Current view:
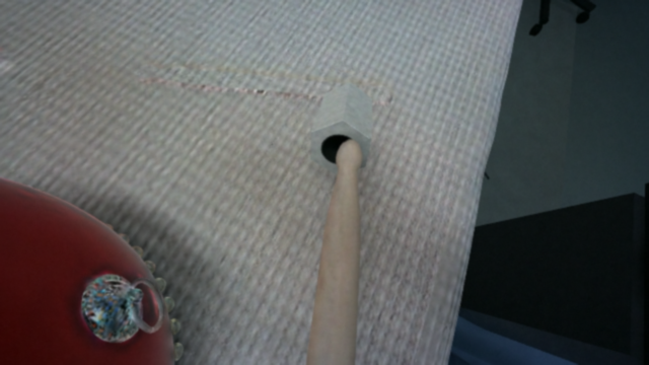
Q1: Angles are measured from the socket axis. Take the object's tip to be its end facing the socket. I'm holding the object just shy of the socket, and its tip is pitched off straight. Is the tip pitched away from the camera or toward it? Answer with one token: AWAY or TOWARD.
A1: TOWARD
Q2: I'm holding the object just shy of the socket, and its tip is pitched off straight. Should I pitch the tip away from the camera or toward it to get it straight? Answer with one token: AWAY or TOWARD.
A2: AWAY
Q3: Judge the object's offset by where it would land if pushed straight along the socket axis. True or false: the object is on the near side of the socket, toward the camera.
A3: True
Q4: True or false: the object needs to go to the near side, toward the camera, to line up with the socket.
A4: False
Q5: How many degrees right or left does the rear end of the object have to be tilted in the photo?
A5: 2° left.
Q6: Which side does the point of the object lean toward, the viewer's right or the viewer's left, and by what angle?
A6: The viewer's left, 2°
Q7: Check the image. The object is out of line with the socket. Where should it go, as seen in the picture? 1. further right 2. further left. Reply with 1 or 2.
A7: 2
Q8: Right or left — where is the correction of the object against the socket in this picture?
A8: Left
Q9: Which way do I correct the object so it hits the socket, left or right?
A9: left
